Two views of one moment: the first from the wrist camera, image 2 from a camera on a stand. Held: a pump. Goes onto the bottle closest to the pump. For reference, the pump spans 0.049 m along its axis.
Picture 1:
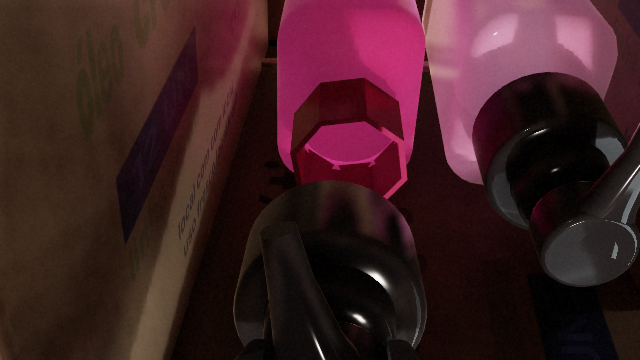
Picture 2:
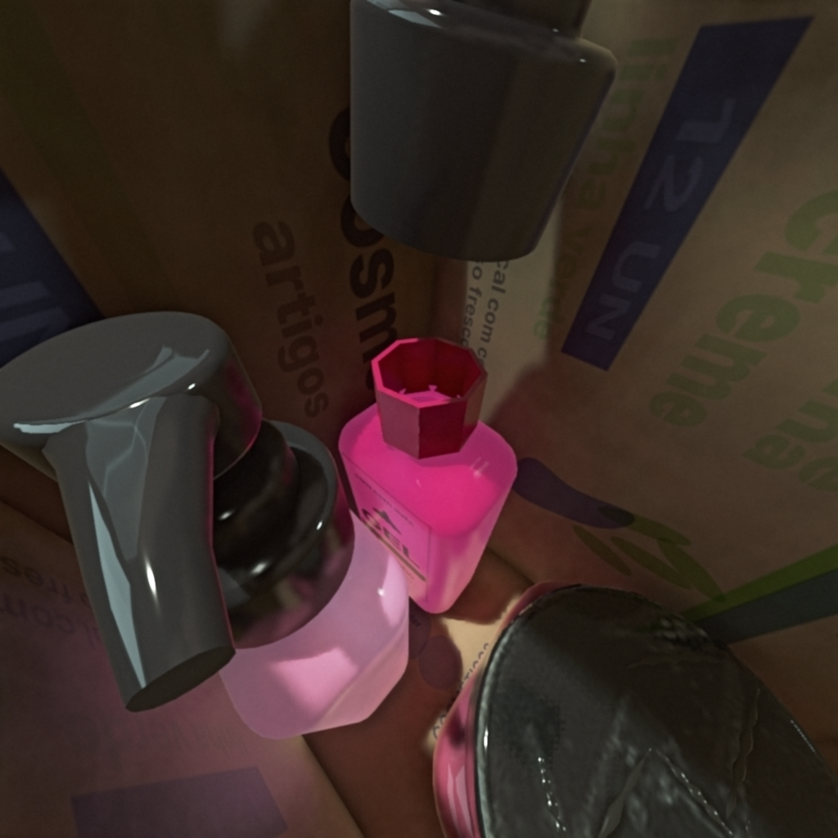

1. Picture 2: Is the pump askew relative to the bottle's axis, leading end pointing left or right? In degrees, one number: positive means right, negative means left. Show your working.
Leading end at (448, 210)
20 mm back along its center line: (484, 45)
If it were straight, that would be at (459, 42)
The difference has a component of 24.5 px right
At about 7.35 px/mm, that's 24.5 / 7.35 = 3.3 mm
Its back end leans asin(3.3 / 20) = 9° that way, so its leading end points left
Answer: -9
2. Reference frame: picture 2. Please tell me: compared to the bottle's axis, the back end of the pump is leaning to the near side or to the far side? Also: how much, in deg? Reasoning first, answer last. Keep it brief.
If it were straight, the pump would be seen about 78° from end-on
It's seen about 71° from end-on
Its back end leans 78 - 71 = 7° to the near side, so its leading end points to the far side
Answer: Near side, 7 degrees
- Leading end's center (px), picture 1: (330, 257)
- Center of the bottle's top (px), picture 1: (349, 166)
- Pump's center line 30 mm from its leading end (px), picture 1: (329, 346)
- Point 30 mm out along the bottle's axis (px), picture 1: (350, 247)
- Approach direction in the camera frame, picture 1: [0.02, -0.58, 0.81]
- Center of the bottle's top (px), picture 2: (428, 367)
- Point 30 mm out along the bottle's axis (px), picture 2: (434, 235)
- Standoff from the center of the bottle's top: 33.1 mm
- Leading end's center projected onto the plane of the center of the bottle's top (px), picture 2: (438, 359)
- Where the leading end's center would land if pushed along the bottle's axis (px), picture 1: (332, 167)
